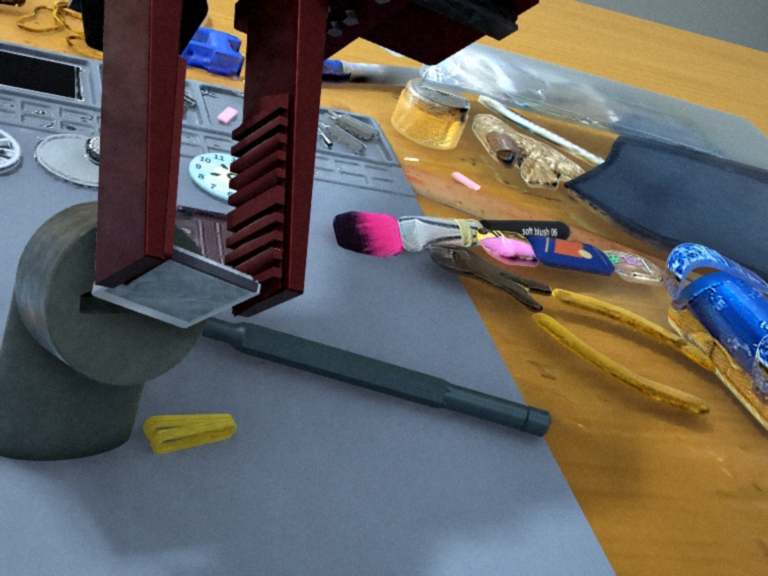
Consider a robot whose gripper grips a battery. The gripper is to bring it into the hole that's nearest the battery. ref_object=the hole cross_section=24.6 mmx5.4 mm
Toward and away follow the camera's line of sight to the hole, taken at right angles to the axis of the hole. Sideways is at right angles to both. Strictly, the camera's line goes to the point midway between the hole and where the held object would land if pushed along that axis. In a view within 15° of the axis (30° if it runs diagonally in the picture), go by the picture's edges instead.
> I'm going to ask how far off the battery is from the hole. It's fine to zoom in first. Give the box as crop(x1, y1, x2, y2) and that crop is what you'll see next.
crop(0, 170, 280, 450)
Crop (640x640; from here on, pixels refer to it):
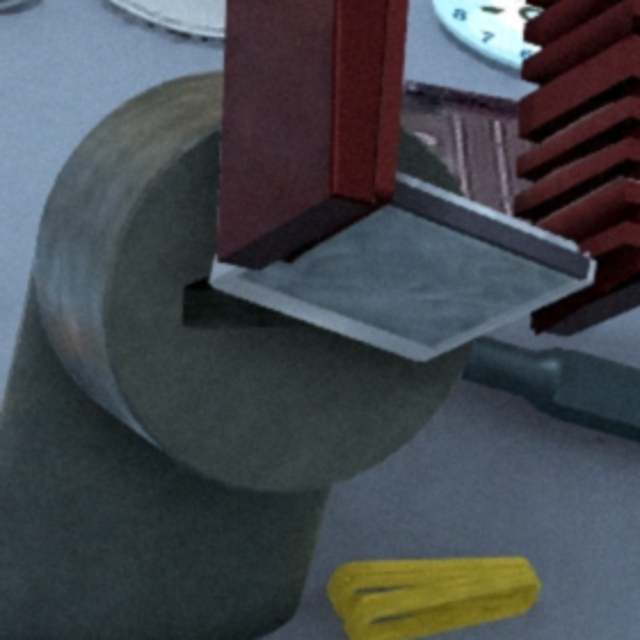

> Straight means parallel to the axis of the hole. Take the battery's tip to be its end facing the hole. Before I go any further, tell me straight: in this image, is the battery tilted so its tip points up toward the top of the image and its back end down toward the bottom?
No

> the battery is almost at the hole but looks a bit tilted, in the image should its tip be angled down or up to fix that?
its tip should be angled up.

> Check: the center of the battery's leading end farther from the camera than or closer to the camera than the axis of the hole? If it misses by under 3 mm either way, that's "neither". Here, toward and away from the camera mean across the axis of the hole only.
neither

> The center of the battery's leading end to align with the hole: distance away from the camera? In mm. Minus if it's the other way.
1.5

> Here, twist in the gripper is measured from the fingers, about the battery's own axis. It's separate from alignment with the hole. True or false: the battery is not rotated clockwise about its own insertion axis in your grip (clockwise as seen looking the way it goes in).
False

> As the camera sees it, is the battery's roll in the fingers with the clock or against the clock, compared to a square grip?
with the clock

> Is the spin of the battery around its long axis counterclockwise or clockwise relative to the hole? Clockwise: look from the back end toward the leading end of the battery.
Clockwise

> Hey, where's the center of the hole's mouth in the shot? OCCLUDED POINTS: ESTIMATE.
(304, 299)

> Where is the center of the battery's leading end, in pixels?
(320, 310)

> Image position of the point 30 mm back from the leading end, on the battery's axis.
(481, 226)

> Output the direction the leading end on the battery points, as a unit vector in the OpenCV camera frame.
[-0.63, 0.26, 0.74]

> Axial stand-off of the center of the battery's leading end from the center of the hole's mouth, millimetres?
7.5 mm

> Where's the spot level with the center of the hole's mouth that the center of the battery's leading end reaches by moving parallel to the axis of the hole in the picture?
(291, 294)
